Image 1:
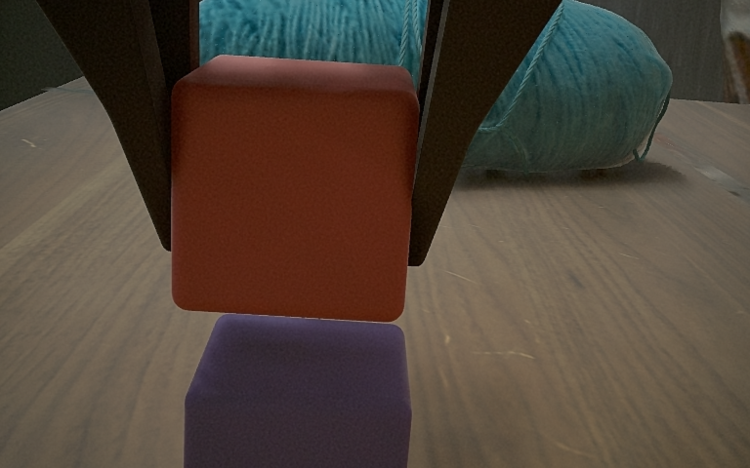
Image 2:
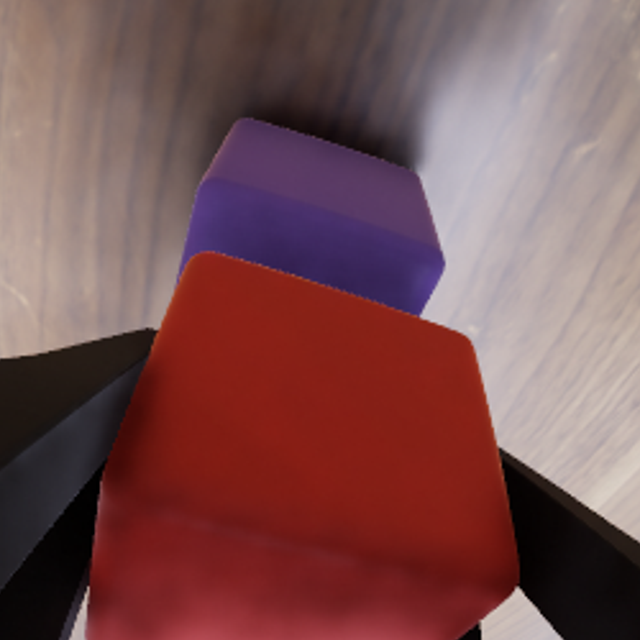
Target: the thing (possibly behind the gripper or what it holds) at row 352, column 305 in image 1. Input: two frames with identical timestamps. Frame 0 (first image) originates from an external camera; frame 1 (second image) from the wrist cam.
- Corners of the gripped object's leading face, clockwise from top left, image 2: (196, 241), (475, 332), (365, 500), (149, 440)
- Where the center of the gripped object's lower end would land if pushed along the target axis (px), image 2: (302, 338)
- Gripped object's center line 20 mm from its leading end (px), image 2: (285, 490)
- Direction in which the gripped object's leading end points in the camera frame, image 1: [-0.06, 0.96, 0.29]
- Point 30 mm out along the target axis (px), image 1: (313, 208)
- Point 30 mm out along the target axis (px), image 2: (271, 452)
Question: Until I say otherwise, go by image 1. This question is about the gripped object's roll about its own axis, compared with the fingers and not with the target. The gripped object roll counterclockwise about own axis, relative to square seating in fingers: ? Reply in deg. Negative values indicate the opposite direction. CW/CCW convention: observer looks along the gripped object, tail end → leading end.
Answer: 0
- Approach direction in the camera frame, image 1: [-0.07, 0.95, 0.29]
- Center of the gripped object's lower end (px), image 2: (296, 391)
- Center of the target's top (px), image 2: (290, 324)
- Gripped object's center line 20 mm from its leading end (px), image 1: (299, 184)
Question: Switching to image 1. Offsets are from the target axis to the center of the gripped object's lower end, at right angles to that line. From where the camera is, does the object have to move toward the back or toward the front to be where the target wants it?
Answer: front
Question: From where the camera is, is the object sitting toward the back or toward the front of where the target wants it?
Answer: back
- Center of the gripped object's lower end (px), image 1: (295, 282)
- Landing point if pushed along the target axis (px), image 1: (292, 347)
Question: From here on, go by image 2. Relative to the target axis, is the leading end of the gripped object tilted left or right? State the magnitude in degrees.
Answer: 0°
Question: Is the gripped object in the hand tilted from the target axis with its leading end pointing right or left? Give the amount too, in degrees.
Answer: 0°
